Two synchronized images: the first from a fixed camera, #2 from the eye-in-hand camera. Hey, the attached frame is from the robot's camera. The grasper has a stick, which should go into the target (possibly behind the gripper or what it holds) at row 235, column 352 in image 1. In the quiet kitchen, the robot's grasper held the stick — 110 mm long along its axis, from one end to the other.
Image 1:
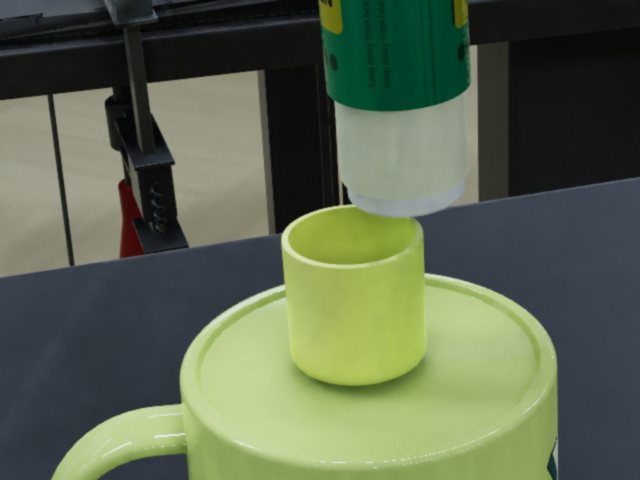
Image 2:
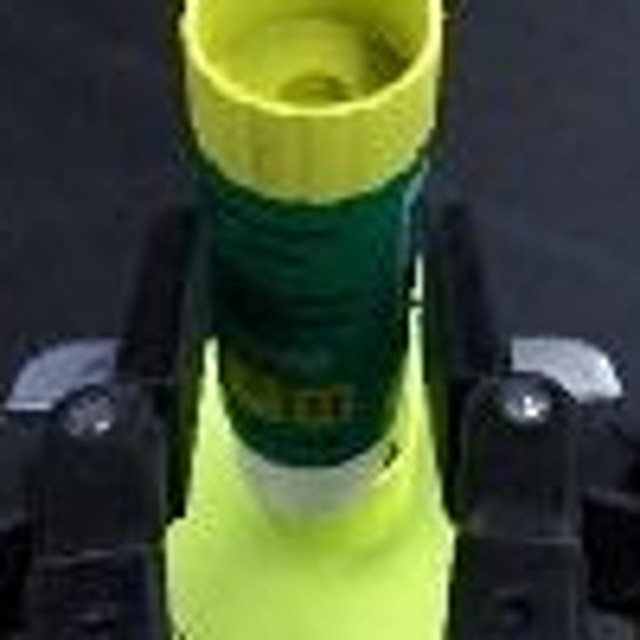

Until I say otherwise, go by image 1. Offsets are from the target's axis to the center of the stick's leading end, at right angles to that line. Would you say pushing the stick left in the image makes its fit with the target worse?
No
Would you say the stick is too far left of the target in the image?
No
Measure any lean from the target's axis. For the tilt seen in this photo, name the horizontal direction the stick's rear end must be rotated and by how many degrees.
Right, 2°
